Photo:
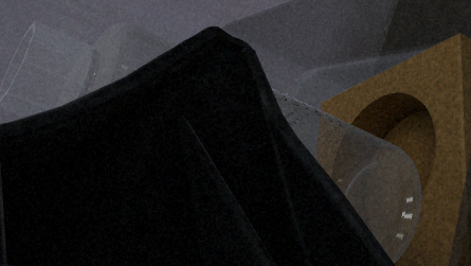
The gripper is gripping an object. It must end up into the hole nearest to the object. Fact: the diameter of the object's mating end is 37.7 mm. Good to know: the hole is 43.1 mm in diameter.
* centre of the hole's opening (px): (379, 161)
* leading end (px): (374, 210)
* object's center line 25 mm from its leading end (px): (303, 181)
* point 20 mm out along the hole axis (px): (325, 137)
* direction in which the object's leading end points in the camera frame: [0.84, 0.40, 0.35]
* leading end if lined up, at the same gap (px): (374, 159)
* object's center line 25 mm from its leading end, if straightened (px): (302, 181)
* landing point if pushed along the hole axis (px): (379, 212)

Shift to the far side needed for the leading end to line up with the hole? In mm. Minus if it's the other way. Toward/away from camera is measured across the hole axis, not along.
8.3

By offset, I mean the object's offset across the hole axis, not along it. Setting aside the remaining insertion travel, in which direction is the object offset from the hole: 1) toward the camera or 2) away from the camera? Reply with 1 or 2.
1

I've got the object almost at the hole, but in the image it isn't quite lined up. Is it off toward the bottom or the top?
bottom

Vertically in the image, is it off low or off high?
Low
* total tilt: 0.9°
